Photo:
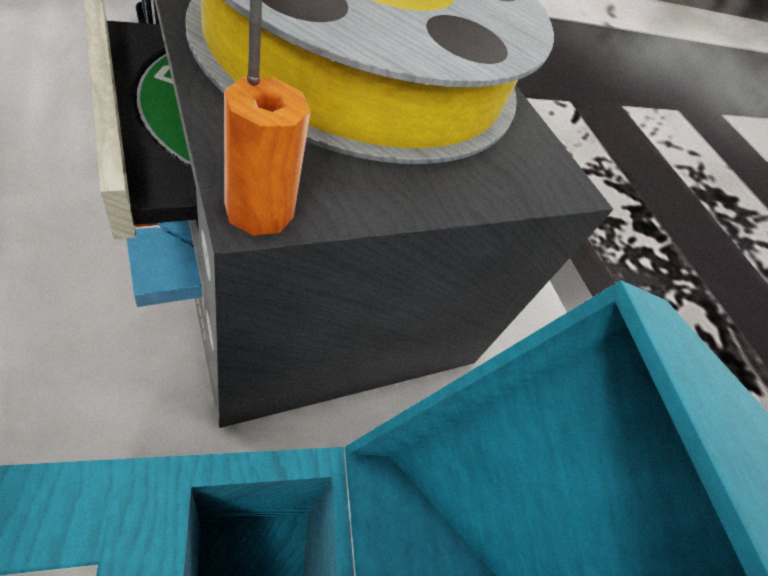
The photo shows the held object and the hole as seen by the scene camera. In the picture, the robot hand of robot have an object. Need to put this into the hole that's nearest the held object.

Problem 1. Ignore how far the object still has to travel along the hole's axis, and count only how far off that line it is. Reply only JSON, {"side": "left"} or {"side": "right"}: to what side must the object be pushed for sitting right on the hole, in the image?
{"side": "right"}
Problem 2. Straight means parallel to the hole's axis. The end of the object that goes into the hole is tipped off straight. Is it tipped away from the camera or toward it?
toward
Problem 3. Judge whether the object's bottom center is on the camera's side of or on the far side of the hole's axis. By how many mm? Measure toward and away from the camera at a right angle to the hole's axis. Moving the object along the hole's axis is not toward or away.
Far side, 4.1 mm
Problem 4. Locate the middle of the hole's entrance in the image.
(268, 100)
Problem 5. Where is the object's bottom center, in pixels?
(253, 85)
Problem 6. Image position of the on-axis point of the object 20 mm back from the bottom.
(255, 6)
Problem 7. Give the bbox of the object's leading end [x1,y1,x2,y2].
[246, 82, 259, 88]
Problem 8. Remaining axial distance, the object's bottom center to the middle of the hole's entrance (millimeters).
1.2 mm
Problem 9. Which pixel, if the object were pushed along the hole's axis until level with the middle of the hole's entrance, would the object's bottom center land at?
(253, 89)
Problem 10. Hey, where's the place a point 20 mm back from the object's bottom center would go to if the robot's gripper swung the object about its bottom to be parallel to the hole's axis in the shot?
(257, 11)
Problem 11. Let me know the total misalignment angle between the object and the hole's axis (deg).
8°
